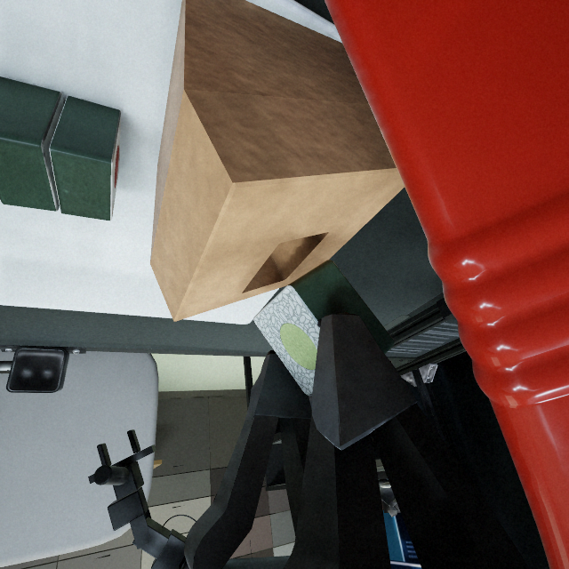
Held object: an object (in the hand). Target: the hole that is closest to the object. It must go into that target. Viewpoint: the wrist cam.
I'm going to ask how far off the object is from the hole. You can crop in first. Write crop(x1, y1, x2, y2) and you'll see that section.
crop(150, 150, 380, 380)
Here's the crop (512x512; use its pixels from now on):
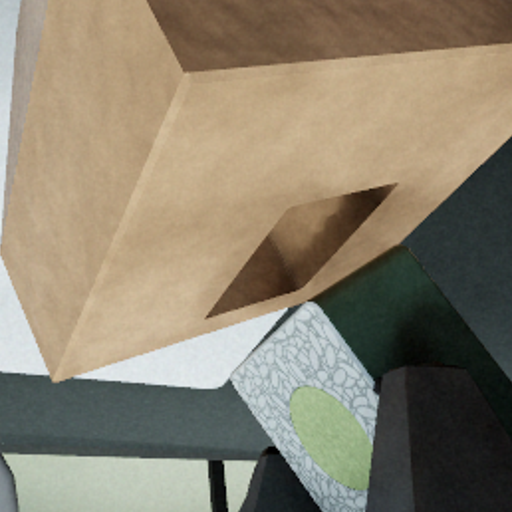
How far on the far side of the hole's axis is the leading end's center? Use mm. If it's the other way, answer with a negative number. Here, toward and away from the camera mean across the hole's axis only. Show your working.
Leading end at (308, 312), hole at (295, 255)
Gap along the axis ≈ 13.2 mm
Pushed straight in, it lands at (273, 244)
Its miss has a component of 19.9 px nearer to the camera
Scale that way ≈ 1.76 px/mm
Offset = 19.9 / 1.76 = 11.3 mm
So: -11.3
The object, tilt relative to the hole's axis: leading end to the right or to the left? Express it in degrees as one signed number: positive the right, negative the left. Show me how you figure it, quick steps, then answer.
Leading end at (308, 312)
10 mm back along its center line: (343, 361)
If it were straight, that would be at (335, 365)
The difference has a component of 8.8 px to the right
At about 6.13 px/mm, that's 8.8 / 6.13 = 1.4 mm
Its back end leans asin(1.4 / 10) = 8° that way, so its leading end points to the left
So: -8
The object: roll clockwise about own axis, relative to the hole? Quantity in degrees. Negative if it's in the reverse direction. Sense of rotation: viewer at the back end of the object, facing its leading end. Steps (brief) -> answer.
Across its leading end, its midline runs from (261, 342) to (350, 284)
Matched to the hole, that would run from (263, 340) to (348, 286)
So it's rolled about 4° anticlockwise
So: -4
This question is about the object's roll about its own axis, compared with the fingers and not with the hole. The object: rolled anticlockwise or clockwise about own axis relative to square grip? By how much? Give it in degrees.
Anticlockwise, 4°
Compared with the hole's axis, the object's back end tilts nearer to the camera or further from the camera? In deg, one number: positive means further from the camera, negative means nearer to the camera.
9
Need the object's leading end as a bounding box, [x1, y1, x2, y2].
[226, 236, 404, 376]
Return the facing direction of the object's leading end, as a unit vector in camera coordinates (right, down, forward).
[-0.58, -0.81, 0.10]
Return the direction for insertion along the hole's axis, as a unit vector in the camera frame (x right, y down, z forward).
[-0.45, -0.86, 0.24]
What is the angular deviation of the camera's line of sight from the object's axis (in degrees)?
86°
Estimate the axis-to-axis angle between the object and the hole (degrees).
12°
